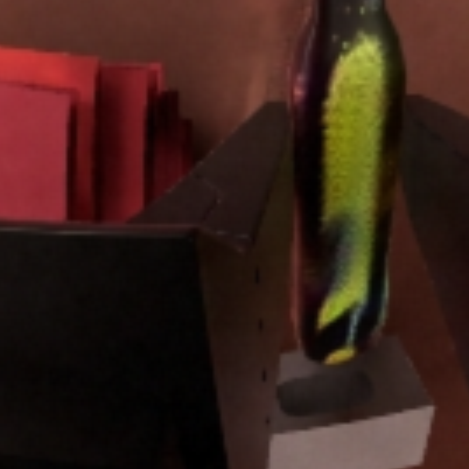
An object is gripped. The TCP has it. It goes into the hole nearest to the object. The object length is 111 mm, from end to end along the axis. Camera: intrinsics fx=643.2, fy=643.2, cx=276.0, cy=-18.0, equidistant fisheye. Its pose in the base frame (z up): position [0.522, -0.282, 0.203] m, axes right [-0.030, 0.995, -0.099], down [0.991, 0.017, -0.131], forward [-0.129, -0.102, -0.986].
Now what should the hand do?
Tilt the object's rear end 11° away from the camera, pivoting on its leading end. Shift the object 2.0 mm left and 11.3 mm toward the camera. Then push it straight in.
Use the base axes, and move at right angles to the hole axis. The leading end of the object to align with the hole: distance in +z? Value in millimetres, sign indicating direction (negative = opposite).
10.6
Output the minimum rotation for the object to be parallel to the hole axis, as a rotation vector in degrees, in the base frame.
[0, -11, 0]
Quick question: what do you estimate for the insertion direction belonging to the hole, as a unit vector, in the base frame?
[0.94, 0.00, -0.33]
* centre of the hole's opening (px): (325, 392)
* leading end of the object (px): (337, 355)
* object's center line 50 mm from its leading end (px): (345, 197)
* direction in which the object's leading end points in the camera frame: [0.03, 0.92, 0.38]
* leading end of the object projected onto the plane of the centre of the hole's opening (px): (336, 357)
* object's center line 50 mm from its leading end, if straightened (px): (347, 169)
